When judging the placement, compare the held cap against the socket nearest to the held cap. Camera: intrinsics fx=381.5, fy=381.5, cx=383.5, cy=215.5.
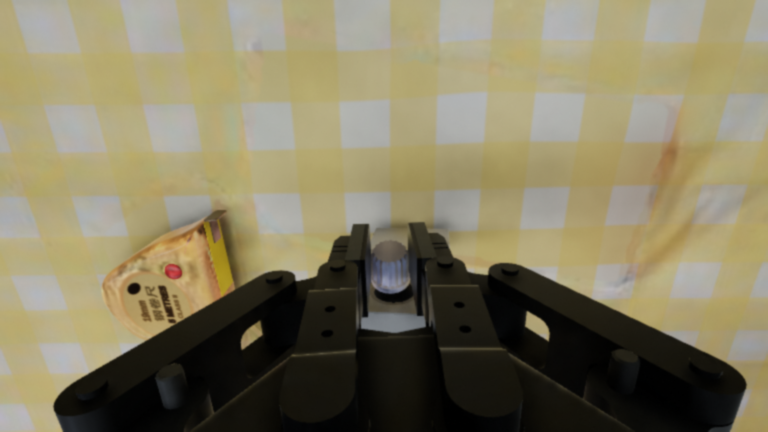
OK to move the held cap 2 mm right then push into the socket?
No. Swing the held cap's tail end 17 deg to the far side, pivoting on its leading end. Then make that move, and push it straight in.

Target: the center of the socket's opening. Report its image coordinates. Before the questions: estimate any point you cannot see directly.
[394, 291]

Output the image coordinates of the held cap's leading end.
[390, 278]

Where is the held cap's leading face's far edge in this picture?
[390, 264]

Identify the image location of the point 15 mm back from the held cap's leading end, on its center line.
[389, 253]

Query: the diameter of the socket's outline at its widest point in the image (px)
41 px

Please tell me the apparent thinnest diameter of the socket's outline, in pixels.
21 px

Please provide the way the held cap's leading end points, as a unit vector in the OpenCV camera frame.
[0.03, 0.80, 0.60]

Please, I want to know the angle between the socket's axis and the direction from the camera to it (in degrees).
59 deg

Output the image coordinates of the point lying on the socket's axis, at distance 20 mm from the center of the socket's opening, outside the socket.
[393, 250]
